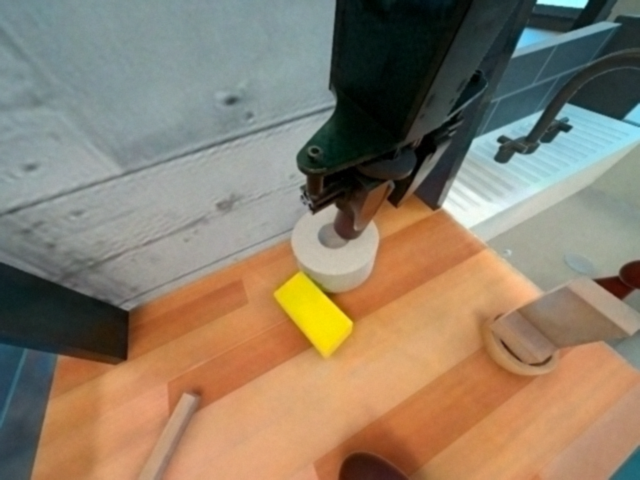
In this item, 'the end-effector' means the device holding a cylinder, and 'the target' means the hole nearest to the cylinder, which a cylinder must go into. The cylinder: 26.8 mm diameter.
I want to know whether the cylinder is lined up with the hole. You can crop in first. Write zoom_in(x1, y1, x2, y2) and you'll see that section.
zoom_in(280, 180, 380, 280)
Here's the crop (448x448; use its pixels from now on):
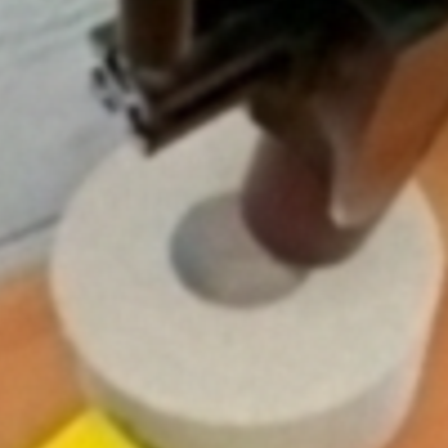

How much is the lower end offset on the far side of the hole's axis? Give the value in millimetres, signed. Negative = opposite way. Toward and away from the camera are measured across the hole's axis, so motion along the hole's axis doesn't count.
5

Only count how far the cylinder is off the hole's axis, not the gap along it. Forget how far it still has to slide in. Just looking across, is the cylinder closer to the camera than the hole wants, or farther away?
farther away

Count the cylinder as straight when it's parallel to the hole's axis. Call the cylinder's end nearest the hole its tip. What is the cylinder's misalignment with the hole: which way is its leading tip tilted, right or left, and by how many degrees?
Left, 11 degrees

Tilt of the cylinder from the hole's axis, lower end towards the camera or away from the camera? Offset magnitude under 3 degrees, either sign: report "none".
Away

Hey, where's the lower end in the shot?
[306, 205]

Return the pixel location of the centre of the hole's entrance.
[242, 246]

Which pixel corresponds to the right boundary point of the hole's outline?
[317, 246]

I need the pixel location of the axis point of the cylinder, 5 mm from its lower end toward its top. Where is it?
[312, 194]

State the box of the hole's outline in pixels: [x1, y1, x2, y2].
[169, 189, 317, 308]

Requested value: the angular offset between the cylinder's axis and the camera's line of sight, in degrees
28 degrees

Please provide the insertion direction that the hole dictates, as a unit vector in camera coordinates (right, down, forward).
[0.08, 0.58, 0.81]

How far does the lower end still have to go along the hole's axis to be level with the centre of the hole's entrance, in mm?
6 mm

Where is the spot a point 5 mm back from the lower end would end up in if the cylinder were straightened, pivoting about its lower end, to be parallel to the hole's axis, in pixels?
[307, 189]

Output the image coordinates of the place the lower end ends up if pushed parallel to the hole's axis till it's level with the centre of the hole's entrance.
[306, 226]
